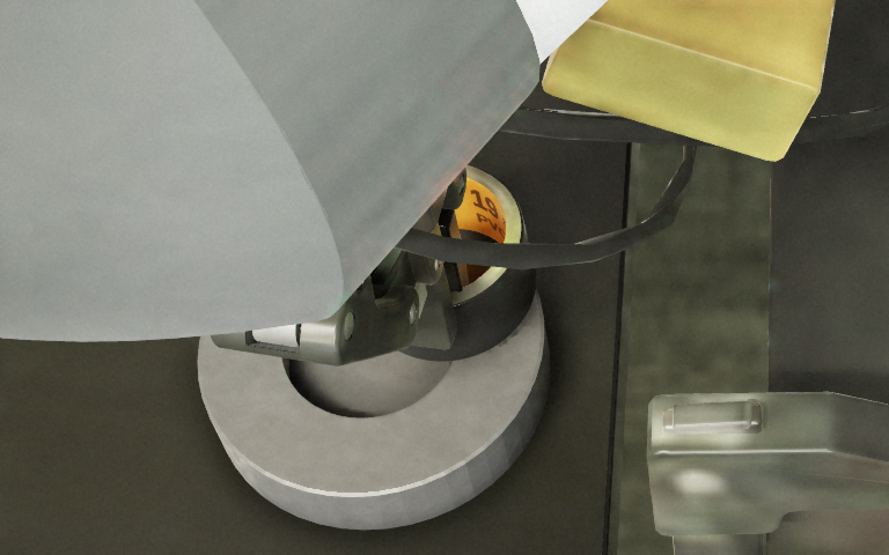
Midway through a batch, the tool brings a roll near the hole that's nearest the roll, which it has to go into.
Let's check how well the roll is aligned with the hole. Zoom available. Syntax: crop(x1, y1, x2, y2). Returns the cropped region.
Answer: crop(240, 0, 740, 500)
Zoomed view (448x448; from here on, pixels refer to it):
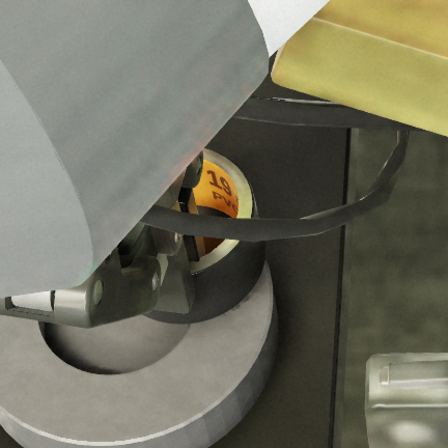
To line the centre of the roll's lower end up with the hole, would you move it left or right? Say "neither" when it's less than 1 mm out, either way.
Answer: left
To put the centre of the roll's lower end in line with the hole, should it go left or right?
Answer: left
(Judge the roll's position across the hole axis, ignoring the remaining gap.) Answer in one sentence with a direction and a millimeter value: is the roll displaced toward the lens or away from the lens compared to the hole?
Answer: It is displaced 8 mm away from the lens.
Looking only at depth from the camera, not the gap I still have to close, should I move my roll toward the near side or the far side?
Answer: Toward the near side.
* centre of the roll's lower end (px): (187, 257)
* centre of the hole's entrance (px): (115, 303)
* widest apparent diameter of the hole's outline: 162 px
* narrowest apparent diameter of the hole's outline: 136 px
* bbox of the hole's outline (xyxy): [37, 236, 196, 374]
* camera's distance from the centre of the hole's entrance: 48.0 cm
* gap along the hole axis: 2 mm
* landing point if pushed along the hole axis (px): (188, 260)
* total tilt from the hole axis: 1 deg
